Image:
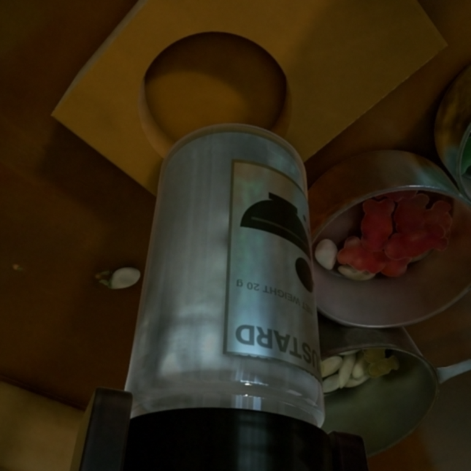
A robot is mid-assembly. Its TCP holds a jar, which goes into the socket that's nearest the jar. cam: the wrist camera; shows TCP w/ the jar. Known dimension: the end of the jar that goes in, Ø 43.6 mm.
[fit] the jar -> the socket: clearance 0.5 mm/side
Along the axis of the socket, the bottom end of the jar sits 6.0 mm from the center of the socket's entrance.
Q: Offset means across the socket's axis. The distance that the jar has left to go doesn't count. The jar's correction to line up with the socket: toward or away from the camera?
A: Toward

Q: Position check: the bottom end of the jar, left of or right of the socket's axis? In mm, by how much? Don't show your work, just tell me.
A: Right, 4.9 mm

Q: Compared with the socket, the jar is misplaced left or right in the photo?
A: Right

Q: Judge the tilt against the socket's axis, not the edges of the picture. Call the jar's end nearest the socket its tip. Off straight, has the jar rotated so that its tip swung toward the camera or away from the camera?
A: Toward the camera

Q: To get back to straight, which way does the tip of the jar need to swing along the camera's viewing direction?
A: Away from the camera

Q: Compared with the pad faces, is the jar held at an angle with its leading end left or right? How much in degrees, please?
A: Left, 1.4°

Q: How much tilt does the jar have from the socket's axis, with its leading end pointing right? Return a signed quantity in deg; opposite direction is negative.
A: +3.3

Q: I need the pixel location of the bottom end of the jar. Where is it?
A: (233, 175)

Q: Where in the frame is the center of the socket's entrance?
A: (215, 111)

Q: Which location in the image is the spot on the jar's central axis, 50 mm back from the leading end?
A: (227, 324)

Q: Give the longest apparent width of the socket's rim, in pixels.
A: 154 px

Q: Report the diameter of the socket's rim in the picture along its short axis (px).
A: 146 px

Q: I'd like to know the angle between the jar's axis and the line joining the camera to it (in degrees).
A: 46.1°

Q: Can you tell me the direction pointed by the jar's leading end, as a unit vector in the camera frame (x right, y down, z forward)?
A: [0.03, -0.80, 0.60]

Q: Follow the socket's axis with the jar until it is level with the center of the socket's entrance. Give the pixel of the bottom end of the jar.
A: (233, 166)

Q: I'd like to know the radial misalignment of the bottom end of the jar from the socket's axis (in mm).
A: 18.8 mm
